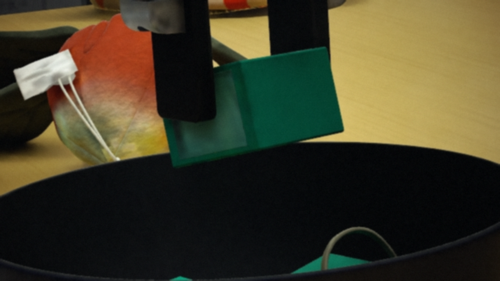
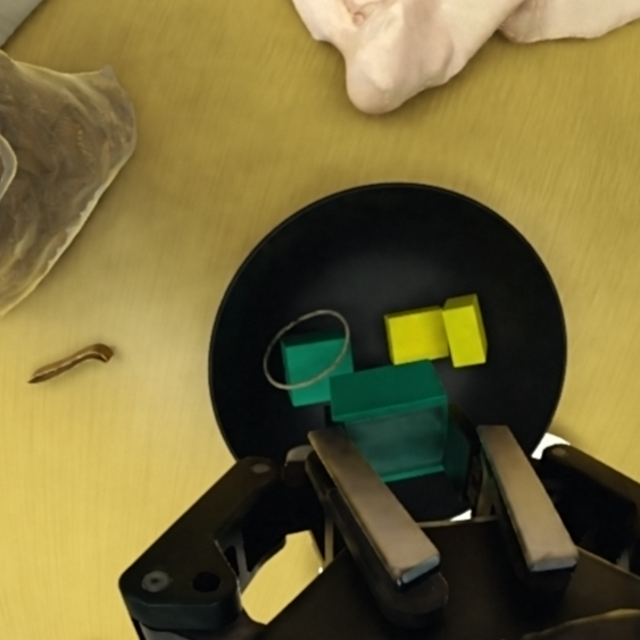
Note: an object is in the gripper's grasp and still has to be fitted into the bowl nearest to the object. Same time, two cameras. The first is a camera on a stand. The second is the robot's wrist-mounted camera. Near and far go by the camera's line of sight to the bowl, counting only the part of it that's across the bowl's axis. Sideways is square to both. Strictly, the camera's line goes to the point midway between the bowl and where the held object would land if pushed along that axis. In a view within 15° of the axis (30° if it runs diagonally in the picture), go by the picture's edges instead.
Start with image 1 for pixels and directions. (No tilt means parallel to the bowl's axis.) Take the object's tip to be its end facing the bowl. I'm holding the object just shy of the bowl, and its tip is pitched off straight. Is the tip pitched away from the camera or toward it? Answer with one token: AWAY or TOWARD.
TOWARD

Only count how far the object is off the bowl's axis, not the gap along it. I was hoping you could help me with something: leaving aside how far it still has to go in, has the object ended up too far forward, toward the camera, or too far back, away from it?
back

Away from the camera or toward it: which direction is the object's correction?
Toward the camera.

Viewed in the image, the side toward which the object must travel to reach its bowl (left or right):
Left

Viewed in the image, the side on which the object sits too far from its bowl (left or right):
Right

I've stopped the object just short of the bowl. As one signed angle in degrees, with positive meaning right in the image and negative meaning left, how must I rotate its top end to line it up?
8°

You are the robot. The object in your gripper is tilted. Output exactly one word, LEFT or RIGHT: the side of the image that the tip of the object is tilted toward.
RIGHT

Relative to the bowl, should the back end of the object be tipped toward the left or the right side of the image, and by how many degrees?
Toward the right side, 8 degrees
